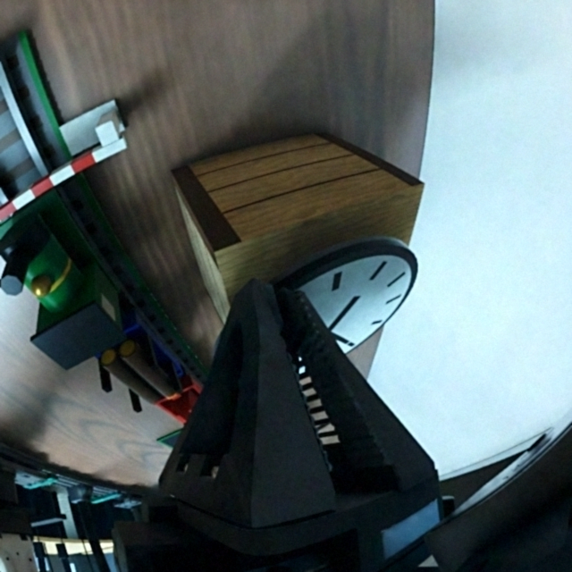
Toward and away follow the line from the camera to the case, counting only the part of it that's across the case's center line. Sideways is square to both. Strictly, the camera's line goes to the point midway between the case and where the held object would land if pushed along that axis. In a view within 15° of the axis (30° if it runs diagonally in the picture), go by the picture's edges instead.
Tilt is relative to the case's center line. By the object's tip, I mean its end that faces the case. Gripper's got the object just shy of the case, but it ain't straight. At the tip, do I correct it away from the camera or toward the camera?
Away
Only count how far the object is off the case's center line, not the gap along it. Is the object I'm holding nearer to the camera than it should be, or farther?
It's nearer than it should be.
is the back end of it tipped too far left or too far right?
left
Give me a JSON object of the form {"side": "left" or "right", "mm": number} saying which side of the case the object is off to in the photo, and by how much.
{"side": "left", "mm": 17.3}
